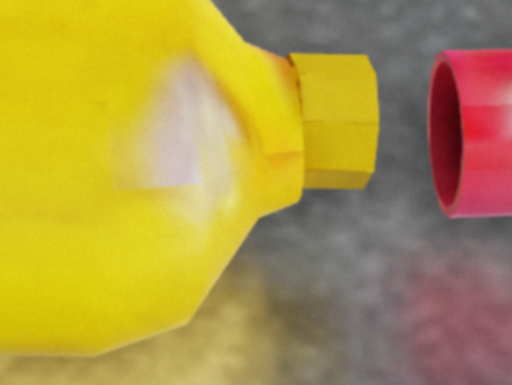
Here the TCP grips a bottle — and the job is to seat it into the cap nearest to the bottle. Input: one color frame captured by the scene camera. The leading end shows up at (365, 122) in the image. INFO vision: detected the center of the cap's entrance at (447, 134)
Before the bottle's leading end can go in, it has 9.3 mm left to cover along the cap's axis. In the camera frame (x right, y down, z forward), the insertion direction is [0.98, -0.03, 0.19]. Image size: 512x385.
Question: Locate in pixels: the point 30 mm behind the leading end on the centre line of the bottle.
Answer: (107, 117)
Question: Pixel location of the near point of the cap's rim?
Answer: (462, 134)
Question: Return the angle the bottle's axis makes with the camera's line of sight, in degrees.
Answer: 78°
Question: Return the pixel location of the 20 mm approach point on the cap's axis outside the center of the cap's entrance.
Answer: (275, 138)
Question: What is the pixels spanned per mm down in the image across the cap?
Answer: 8.7
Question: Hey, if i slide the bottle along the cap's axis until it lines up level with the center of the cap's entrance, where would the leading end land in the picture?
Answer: (444, 120)
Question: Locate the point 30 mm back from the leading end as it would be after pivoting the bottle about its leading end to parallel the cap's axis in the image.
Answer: (106, 128)
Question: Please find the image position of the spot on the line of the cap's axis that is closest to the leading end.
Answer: (367, 136)
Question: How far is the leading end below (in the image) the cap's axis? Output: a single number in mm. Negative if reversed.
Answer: -1.6
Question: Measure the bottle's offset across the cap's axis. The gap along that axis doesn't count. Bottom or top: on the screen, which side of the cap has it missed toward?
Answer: top
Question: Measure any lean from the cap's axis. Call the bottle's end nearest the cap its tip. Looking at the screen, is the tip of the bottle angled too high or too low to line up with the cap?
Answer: Too low
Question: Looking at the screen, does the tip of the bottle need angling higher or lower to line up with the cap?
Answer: Higher
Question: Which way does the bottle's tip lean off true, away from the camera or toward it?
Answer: Away
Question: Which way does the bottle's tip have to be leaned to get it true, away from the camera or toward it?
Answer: Toward
